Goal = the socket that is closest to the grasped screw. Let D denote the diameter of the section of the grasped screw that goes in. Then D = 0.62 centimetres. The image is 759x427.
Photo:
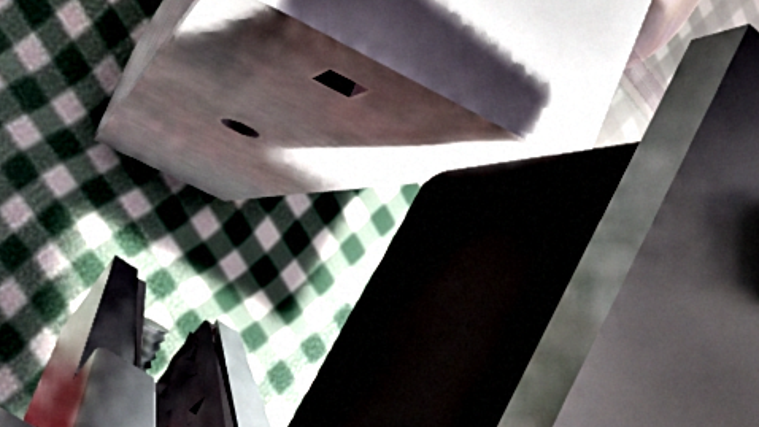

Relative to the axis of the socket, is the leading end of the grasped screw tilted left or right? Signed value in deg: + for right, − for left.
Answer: 3

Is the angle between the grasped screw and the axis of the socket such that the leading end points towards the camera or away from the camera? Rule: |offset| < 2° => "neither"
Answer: towards

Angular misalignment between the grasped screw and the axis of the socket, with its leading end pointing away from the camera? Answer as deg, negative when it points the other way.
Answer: -7

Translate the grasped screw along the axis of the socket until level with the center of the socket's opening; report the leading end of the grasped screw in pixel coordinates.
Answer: [237, 130]

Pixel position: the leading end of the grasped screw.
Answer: [152, 323]

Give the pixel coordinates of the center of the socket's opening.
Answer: [240, 128]

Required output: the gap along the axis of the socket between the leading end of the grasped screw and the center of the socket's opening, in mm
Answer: 34.0 mm

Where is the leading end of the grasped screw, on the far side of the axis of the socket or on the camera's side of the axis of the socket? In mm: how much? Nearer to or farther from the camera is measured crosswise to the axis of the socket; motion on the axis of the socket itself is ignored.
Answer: far side, 2.4 mm

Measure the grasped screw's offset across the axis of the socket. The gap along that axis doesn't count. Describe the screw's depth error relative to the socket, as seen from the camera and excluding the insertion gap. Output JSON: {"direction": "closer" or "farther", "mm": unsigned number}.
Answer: {"direction": "farther", "mm": 2.4}

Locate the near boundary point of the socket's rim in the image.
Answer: [242, 123]

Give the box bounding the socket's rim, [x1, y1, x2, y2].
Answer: [220, 118, 260, 137]
